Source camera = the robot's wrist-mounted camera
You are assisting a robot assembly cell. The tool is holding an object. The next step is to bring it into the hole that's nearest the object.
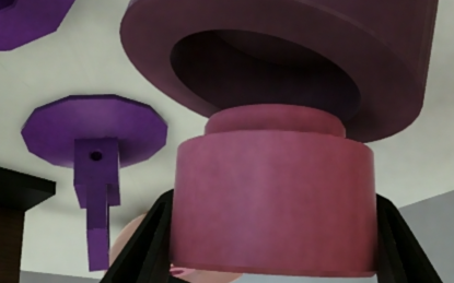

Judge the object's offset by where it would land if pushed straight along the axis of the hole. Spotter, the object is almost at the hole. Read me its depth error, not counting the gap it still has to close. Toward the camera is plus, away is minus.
-7.3 mm
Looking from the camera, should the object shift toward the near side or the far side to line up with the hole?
Near side
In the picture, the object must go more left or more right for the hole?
More left
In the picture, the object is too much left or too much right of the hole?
Too much right
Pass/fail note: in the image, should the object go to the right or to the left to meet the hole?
To the left
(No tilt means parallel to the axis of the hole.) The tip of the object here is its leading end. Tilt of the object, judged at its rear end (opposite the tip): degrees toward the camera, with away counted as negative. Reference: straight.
-4°
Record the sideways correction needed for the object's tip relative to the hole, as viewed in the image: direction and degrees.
Right, 14°
